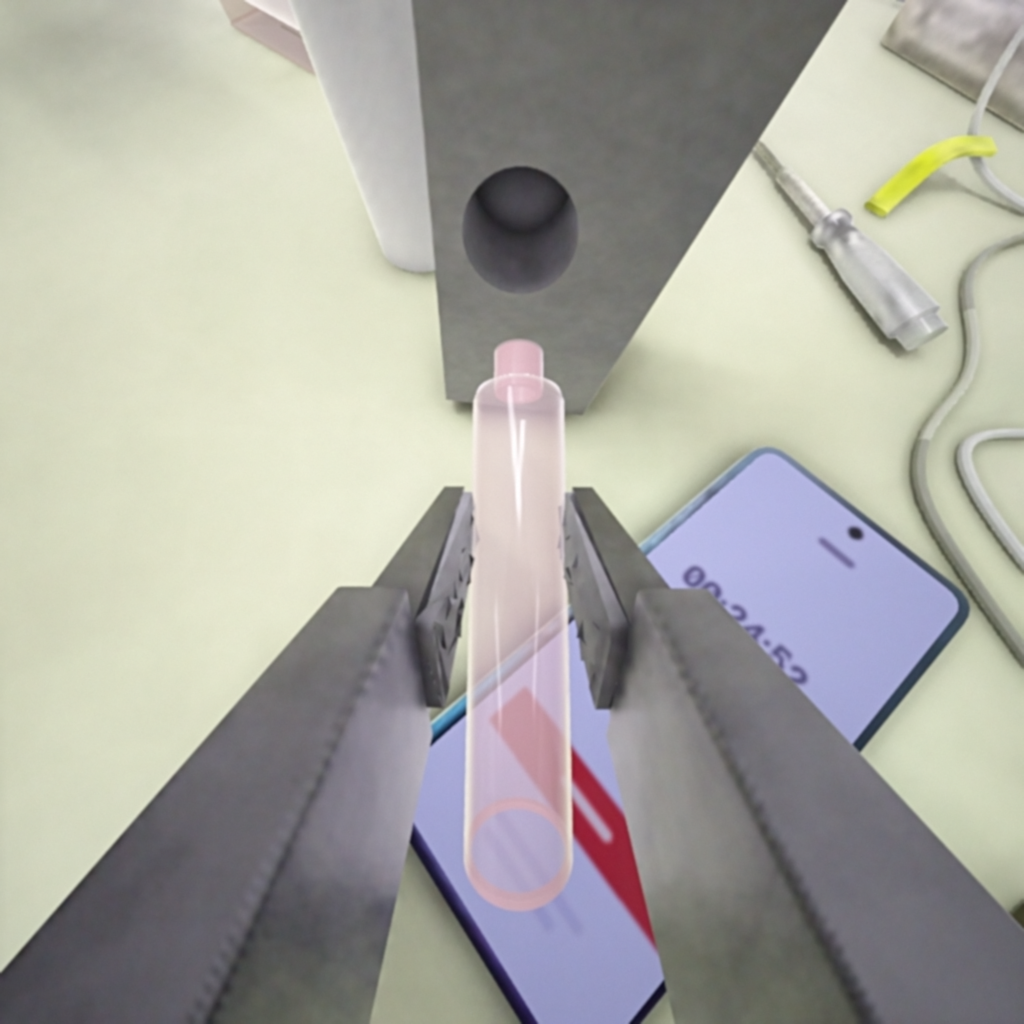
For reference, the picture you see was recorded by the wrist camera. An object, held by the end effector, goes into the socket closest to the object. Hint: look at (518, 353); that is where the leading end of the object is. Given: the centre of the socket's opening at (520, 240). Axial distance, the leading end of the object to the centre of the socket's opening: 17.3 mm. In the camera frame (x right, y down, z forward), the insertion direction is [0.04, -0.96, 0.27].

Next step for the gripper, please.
Swing the object's tail end 2° to the left and 12° toward the viewer, pivoting on its leading end. Move the object 11.8 mm toward the viewer. Then guide it straight in.
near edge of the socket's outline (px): (522, 165)
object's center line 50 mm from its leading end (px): (518, 576)
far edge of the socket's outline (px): (518, 293)
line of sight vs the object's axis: 60°
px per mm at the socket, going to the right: 4.9
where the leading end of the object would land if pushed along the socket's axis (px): (520, 294)
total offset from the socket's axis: 11.9 mm
